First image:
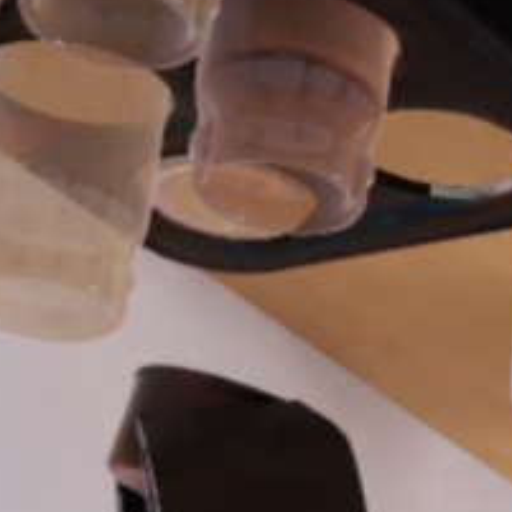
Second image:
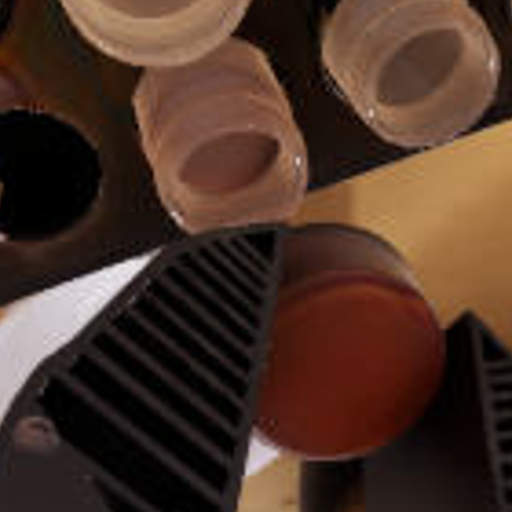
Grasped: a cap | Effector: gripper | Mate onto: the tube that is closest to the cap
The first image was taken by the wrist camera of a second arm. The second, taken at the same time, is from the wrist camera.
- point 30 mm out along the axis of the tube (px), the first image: [252, 382]
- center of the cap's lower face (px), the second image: [316, 319]
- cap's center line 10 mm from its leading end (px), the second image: [330, 353]
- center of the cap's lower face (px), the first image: [239, 406]
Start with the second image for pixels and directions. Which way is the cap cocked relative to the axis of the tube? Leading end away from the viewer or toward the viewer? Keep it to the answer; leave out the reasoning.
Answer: away
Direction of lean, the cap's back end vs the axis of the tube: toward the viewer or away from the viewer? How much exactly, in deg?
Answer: toward, 15°
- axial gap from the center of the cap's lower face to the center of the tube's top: 35.7 mm
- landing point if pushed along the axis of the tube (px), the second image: [263, 185]
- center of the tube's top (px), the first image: [277, 198]
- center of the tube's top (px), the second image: [237, 186]
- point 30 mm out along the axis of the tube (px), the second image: [277, 296]
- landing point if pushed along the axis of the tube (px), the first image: [269, 184]
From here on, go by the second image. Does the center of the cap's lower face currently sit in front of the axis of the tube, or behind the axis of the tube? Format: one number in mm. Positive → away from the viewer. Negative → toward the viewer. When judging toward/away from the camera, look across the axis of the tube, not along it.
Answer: 1.7
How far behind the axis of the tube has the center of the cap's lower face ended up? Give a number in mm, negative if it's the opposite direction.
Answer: 1.7
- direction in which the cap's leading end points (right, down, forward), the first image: [0.28, -0.94, 0.21]
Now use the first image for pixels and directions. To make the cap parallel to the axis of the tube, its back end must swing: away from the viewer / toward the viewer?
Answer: toward
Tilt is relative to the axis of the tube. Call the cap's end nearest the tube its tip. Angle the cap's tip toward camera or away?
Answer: away
